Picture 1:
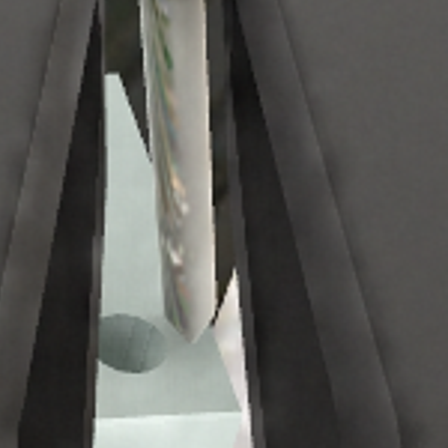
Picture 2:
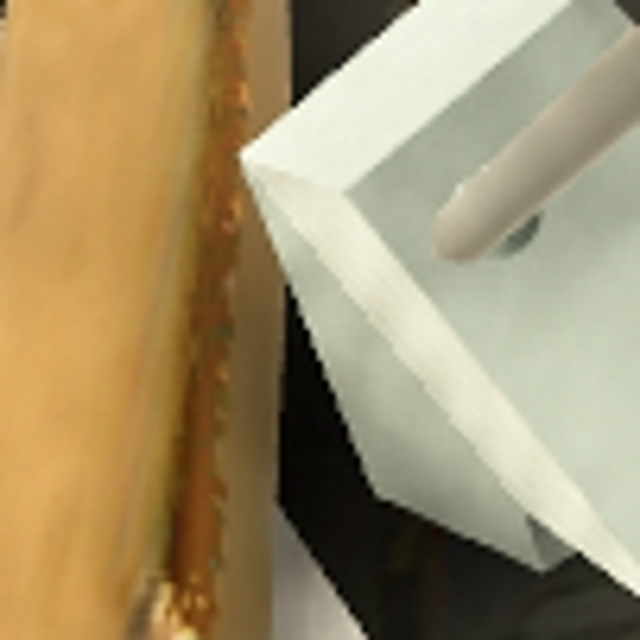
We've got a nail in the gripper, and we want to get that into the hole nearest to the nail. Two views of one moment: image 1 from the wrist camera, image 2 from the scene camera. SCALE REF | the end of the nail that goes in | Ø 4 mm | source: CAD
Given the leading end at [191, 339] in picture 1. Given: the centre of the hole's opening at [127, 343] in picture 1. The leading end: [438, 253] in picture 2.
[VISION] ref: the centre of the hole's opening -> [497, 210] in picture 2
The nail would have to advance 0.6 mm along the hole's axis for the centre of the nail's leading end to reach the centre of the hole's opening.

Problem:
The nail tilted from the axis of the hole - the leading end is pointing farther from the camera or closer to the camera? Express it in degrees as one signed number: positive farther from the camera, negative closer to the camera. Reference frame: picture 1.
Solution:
19
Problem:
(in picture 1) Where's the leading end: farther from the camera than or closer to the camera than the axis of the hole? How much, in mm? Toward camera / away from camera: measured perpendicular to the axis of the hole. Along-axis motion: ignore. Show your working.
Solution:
Picture 1: leading end at [191, 339], hole at [127, 343]
Picture 2: leading end at [438, 253], hole at [497, 210]
Let g be the gap along the axis, d the offset away from picture 1's camera, and s the offset to the right in picture 1
s ≈ 4.5 mm
In picture 1 it looks 1.6 mm out along the axis: 0.72 g + 0.69 d - 0.01 s = 1.6
In picture 2 it looks 3.7 mm across the axis (down is positive): 0.87 d + 0.49 s = 3.7
Solving: g = 0.6 mm, d = 1.7 mm
Answer: 1.7 mm farther
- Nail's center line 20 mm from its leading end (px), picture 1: [183, 198]
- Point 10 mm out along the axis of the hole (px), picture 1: [154, 247]
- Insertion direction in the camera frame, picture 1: [-0.21, 0.78, 0.59]
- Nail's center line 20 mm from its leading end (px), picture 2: [544, 159]
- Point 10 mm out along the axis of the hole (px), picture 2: [536, 222]
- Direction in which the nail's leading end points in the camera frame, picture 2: [-0.25, 0.15, 0.96]
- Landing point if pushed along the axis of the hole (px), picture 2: [436, 253]
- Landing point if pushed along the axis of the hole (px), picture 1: [189, 344]
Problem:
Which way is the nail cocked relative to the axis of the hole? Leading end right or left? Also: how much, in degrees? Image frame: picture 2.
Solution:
6° left
